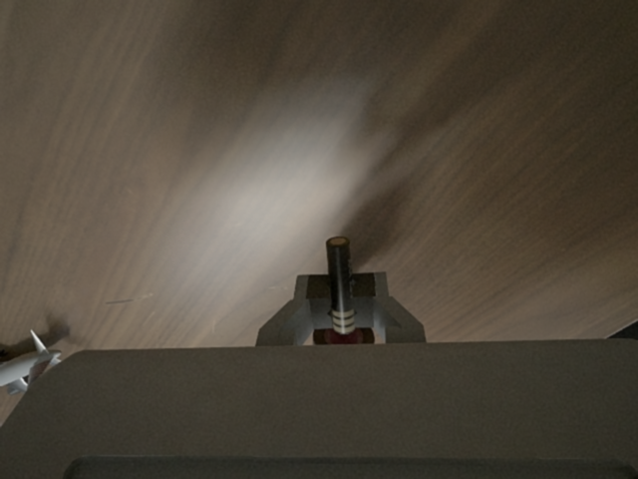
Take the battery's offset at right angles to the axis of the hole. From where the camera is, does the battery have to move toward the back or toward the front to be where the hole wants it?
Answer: back

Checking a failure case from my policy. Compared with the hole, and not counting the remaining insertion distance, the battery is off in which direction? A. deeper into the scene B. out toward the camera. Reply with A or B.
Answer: B

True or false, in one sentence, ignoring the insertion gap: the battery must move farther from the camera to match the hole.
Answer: True, it must move farther from the camera.

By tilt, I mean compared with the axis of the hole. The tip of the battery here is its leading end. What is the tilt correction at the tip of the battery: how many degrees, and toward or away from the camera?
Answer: 9.5° away from the camera

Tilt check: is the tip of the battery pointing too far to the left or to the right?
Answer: right

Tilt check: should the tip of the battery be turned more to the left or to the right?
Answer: left
